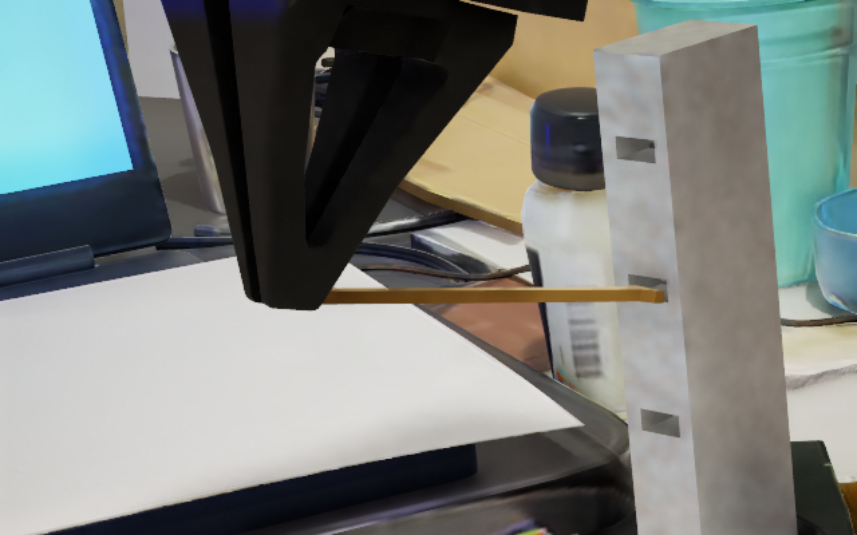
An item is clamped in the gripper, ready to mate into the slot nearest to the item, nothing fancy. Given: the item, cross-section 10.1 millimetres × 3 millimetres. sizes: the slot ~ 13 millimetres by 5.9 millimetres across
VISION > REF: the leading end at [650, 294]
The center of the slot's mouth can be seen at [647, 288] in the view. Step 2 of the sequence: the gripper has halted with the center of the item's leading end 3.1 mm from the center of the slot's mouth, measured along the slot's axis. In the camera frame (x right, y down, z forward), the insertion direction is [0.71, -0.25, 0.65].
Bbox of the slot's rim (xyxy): [627, 273, 668, 302]
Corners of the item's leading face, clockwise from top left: [636, 285], [665, 291], [664, 303], [635, 297]
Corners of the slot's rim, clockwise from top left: [627, 273], [666, 279], [668, 302], [629, 296]
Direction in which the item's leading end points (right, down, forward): [0.76, 0.00, 0.65]
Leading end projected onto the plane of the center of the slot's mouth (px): [658, 290]
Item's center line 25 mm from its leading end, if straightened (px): [581, 321]
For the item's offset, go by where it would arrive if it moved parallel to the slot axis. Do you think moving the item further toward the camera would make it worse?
Yes
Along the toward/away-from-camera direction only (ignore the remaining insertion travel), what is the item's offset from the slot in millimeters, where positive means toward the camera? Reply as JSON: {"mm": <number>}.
{"mm": 3.1}
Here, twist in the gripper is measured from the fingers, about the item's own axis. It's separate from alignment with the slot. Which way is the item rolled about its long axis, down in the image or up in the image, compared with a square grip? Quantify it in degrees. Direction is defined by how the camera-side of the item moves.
4° up
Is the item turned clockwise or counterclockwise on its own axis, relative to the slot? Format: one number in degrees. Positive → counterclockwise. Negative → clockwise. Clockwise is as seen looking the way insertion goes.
-1
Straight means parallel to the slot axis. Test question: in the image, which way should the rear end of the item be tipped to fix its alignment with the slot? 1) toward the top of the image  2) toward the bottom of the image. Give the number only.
2
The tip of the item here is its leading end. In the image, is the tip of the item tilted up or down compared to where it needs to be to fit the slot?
down
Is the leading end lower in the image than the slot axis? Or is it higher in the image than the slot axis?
Lower
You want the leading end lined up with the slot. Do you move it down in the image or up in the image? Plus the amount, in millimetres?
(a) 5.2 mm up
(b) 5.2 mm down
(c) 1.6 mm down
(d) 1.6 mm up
d
